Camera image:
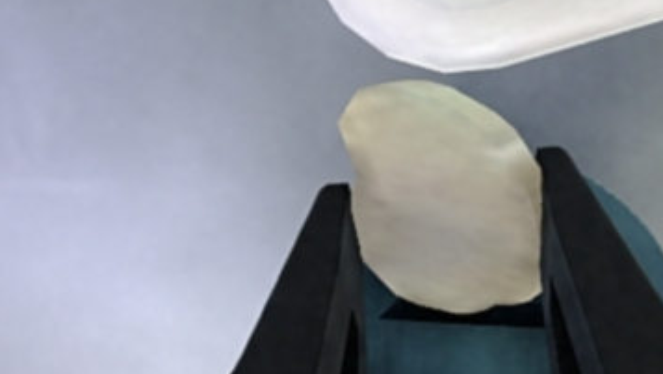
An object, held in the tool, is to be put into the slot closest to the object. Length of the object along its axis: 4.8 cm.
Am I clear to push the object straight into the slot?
Not yet. Tilt the object's tail end 5° right, pivoting on its leading end. Then push it straight in.
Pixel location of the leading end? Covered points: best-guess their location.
[474, 307]
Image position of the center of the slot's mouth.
[474, 312]
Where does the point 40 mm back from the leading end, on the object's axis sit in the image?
[420, 128]
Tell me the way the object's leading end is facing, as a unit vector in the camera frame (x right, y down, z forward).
[0.15, 0.58, 0.80]
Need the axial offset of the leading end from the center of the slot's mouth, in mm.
1.3 mm
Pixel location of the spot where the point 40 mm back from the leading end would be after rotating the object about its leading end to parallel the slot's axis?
[453, 125]
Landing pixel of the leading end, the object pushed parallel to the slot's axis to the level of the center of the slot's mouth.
[475, 312]
